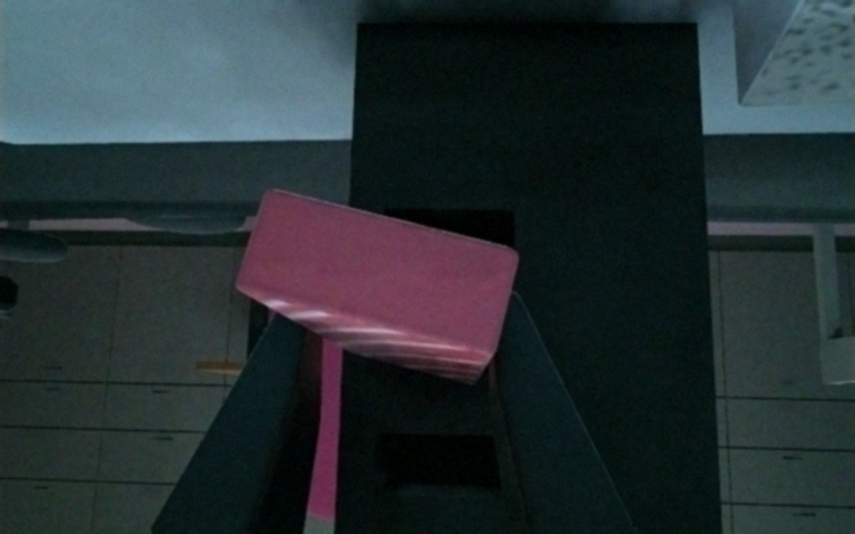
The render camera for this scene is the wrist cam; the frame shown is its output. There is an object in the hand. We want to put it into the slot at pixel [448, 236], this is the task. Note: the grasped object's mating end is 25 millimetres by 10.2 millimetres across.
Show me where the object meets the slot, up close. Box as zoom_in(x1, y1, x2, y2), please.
zoom_in(210, 104, 640, 534)
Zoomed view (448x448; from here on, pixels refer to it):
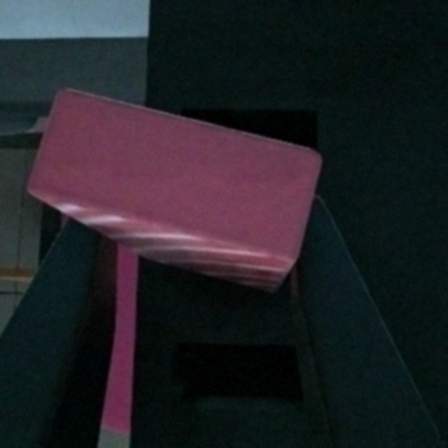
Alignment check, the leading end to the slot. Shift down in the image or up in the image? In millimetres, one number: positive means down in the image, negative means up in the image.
-21.2
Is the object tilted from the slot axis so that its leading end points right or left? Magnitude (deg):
0 degrees
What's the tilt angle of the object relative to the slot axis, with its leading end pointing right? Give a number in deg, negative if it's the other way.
0
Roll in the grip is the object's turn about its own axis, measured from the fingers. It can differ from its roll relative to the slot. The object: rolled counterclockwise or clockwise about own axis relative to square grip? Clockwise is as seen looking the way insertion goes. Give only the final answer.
Clockwise
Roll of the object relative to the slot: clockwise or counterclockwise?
Clockwise
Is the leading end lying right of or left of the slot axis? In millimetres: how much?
Left, 5.7 mm
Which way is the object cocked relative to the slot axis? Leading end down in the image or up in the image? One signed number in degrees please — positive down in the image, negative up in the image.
0
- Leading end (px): (217, 248)
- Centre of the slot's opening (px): (248, 138)
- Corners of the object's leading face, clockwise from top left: (159, 205), (290, 239), (277, 293), (144, 258)
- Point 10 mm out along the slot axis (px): (247, 125)
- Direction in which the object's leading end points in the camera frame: [0.04, 0.19, 0.98]
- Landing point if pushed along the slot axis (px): (218, 249)
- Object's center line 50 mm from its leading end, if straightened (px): (194, 211)
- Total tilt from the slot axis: 0 degrees
